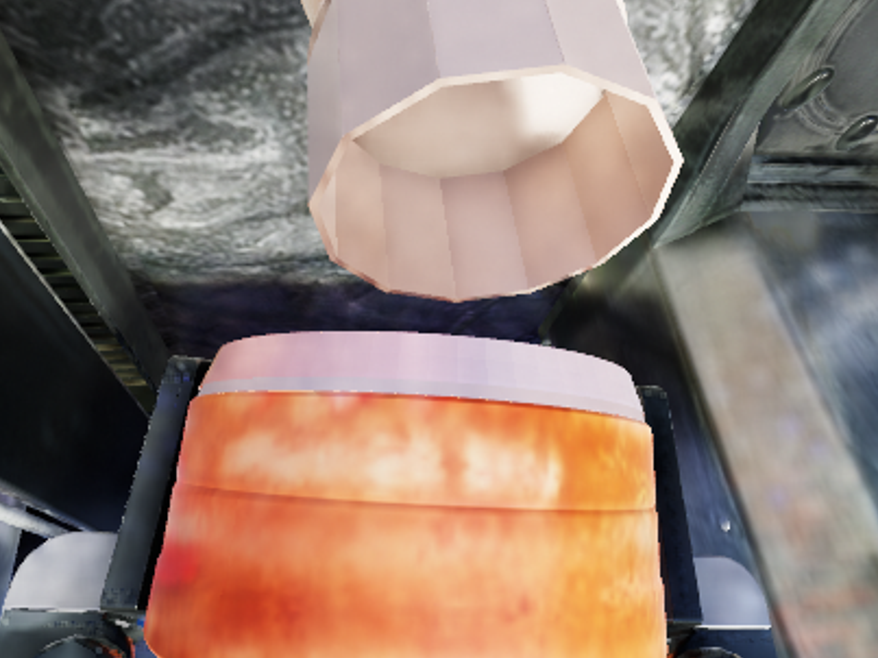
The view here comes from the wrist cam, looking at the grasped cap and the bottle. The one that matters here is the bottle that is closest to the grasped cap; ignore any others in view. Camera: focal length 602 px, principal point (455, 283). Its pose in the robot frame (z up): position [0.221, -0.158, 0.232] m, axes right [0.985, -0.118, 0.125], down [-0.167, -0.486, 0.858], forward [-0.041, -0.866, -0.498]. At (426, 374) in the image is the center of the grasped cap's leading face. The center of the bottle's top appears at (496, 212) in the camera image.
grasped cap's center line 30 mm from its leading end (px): (413, 570)
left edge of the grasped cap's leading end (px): (231, 365)
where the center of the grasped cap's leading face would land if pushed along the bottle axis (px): (412, 246)

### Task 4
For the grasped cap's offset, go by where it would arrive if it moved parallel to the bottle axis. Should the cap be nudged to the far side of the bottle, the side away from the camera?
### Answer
No

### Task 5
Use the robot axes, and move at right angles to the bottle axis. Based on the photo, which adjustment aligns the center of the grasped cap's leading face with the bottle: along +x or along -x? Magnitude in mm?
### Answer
+x, 16.3 mm

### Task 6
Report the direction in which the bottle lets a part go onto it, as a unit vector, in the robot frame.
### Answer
[0.00, 0.00, -1.00]

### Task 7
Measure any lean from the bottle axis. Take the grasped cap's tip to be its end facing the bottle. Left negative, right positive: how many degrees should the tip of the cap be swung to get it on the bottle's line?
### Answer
-11°

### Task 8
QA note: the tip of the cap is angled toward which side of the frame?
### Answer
Right

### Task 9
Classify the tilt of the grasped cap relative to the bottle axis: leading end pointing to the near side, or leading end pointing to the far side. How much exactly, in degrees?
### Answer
near side, 13°

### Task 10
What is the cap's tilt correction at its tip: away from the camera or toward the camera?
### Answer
The tip needs 13° away from the camera.

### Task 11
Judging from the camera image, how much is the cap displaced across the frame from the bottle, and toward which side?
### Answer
16.1 mm toward the left

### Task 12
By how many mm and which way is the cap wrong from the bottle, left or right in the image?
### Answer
16.1 mm left

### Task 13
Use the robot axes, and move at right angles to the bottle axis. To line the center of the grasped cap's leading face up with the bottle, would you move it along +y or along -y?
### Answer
+y
